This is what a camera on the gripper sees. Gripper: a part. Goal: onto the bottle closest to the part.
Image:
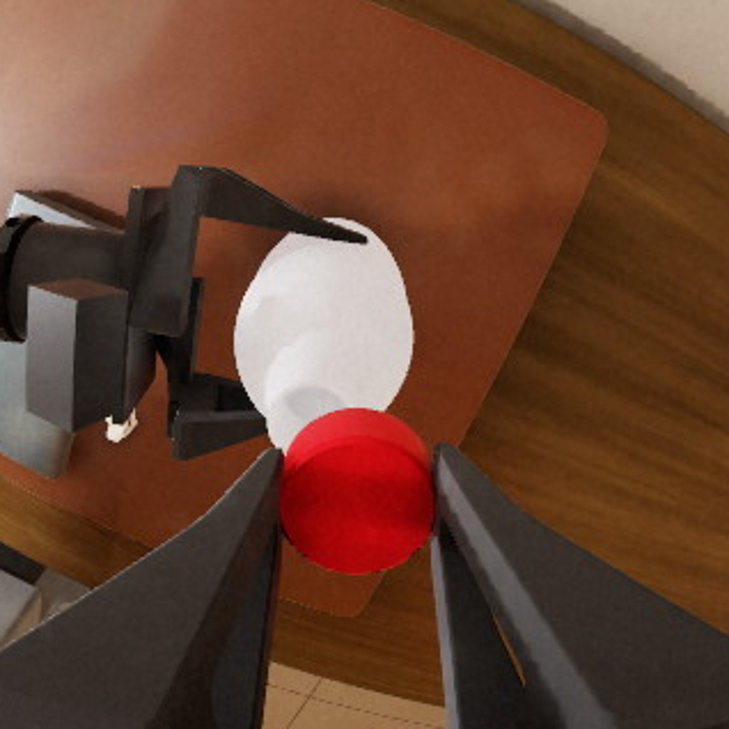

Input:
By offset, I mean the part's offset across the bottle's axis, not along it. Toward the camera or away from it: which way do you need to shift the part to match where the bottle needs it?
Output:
Away

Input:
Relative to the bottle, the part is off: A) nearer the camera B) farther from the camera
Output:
A

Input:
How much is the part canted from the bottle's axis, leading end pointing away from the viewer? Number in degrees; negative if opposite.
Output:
+1

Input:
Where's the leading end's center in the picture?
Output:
(356, 475)

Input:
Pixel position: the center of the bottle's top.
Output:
(311, 424)

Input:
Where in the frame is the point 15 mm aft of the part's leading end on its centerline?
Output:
(357, 511)

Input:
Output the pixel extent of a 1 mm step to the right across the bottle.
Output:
3.7

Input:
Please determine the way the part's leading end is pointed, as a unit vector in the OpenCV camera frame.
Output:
[-0.01, -0.18, 0.98]

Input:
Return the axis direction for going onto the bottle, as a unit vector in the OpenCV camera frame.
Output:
[-0.01, -0.20, 0.98]

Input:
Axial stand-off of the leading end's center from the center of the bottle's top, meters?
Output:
0.037 m

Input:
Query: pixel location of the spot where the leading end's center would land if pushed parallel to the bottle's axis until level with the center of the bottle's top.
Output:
(354, 411)

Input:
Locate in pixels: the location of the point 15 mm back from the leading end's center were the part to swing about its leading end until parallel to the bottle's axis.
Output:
(357, 512)

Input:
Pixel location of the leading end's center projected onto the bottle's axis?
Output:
(302, 491)

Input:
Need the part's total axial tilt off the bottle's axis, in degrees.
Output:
1°
